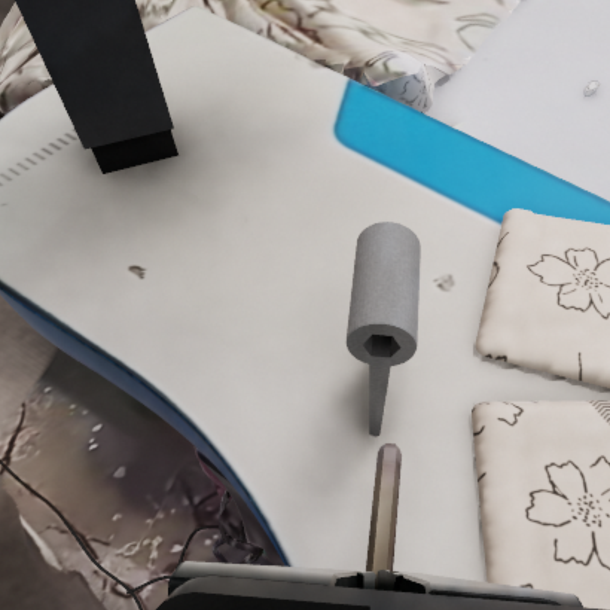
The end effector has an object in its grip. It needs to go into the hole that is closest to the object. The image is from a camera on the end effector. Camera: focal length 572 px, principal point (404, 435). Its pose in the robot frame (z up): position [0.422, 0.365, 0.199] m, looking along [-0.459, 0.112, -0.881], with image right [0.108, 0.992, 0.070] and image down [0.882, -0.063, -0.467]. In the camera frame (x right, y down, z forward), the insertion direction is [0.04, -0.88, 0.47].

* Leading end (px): (390, 447)
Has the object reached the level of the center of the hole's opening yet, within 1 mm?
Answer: No
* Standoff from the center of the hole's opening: 32.7 mm
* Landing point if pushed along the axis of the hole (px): (395, 352)
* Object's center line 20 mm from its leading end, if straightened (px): (386, 515)
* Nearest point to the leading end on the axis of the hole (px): (374, 442)
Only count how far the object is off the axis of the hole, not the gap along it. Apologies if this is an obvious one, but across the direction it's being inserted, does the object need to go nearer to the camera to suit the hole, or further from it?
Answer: nearer
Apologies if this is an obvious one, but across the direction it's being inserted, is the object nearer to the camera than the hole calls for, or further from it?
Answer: further
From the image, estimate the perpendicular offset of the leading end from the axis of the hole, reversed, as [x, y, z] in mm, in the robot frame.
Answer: [-0.7, -4.4, 2.3]
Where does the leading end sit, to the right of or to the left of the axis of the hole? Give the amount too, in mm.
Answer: 4.4 mm right
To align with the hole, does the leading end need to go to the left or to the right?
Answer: Left
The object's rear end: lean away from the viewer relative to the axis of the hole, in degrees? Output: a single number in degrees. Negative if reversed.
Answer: -0.9
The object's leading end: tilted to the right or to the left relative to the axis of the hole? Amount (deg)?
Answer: 1.5° right
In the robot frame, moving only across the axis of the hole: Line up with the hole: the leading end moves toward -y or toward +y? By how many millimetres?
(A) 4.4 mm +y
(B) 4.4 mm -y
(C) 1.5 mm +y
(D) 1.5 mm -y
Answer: B
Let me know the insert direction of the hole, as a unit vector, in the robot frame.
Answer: [-0.99, 0.15, 0.00]
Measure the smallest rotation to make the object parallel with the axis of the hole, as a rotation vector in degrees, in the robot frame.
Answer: [0, 1, 2]
